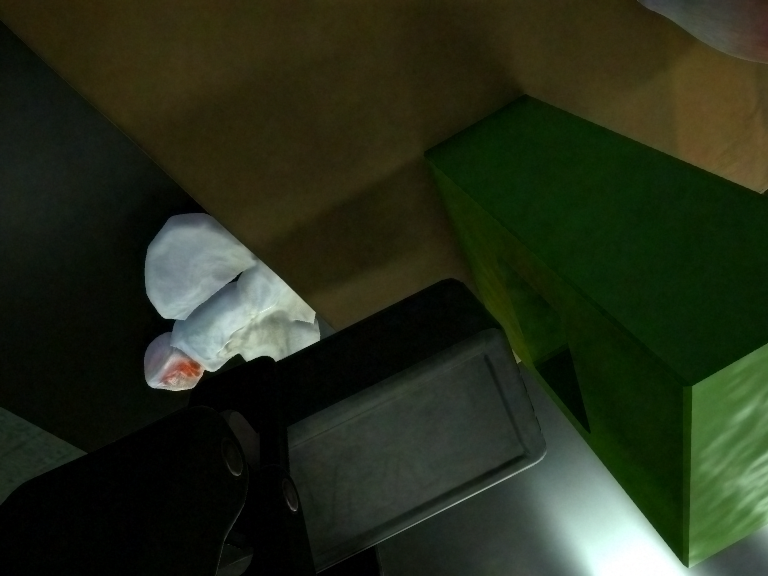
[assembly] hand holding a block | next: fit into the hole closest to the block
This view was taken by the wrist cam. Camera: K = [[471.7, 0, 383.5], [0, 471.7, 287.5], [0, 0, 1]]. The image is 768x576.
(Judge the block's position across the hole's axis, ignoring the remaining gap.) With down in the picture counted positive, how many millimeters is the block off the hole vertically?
-0.7 mm

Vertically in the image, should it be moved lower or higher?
Lower

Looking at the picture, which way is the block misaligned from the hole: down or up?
Up

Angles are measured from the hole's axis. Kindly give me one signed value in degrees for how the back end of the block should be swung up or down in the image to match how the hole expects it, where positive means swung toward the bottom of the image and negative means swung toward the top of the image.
+3°

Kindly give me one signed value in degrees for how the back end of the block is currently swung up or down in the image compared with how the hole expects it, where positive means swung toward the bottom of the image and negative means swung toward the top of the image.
-3°

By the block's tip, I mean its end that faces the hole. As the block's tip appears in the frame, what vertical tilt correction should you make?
Tip tilted up

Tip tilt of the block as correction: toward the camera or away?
As correction, the tip should be tilted 2° toward the camera.

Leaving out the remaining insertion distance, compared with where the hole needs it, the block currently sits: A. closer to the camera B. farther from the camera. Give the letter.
A
